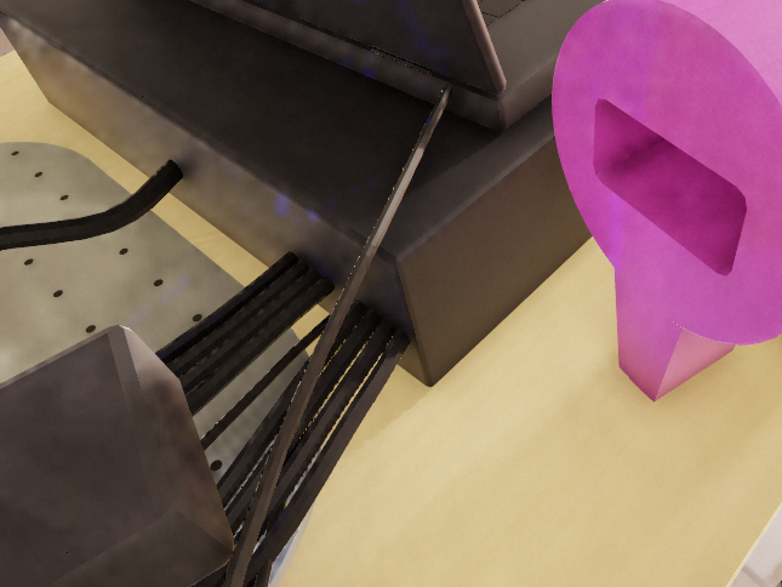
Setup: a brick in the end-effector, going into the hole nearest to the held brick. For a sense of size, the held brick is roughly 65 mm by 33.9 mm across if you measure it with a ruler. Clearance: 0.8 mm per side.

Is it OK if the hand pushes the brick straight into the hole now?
No. Swing the brick's back end 5° towards the camera, pivoting on its leading end. Shift the brick 2 mm down in the image. Then guide it straight in.
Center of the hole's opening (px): (659, 184)
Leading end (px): (182, 430)
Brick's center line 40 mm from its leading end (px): (30, 517)
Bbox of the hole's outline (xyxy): [592, 92, 750, 282]
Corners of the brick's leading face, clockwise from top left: (126, 317), (182, 378), (243, 553), (182, 505)
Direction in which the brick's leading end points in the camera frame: [0.85, -0.49, 0.20]
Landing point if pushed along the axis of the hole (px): (656, 178)
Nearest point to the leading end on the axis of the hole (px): (186, 438)
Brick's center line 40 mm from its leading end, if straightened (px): (22, 515)
